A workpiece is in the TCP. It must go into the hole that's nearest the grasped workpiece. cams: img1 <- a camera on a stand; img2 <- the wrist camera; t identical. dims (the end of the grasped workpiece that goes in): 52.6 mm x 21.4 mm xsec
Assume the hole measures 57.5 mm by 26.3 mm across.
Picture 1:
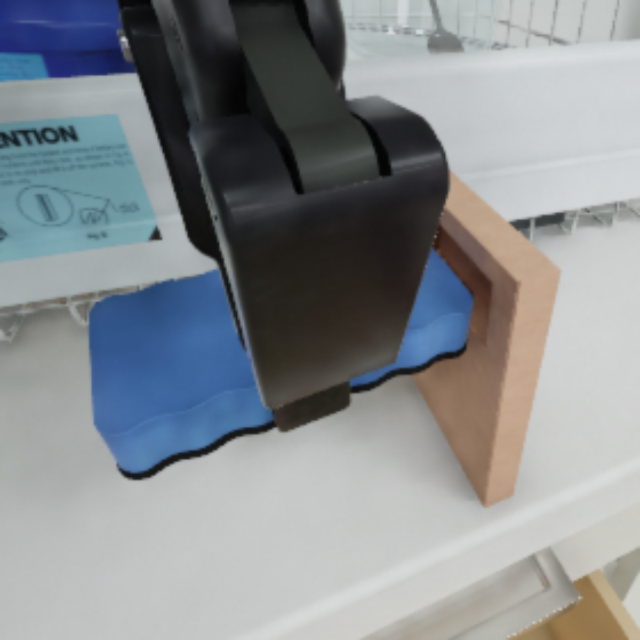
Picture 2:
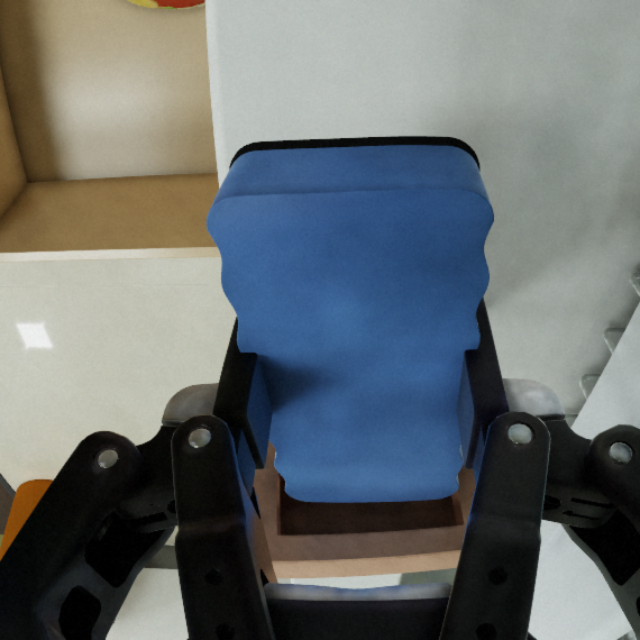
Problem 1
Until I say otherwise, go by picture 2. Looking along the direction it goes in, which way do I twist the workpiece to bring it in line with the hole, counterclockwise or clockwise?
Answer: Twist it 4.7° counterclockwise.
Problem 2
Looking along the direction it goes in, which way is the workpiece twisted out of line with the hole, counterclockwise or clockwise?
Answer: It's twisted 4.7° clockwise out of line.
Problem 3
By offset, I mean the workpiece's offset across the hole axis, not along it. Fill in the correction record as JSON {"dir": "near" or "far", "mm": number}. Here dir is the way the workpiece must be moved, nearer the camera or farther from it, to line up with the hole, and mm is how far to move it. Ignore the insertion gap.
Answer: {"dir": "near", "mm": 7}
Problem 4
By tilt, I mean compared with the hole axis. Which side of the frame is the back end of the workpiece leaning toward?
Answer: Left
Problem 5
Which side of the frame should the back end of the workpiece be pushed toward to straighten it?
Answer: Right
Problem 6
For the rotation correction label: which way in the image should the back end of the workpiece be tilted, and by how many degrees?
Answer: Right, 4.5°
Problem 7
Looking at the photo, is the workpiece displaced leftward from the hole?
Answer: No
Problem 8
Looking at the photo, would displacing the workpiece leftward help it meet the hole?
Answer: Yes
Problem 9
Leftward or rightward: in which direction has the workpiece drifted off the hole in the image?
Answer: Rightward
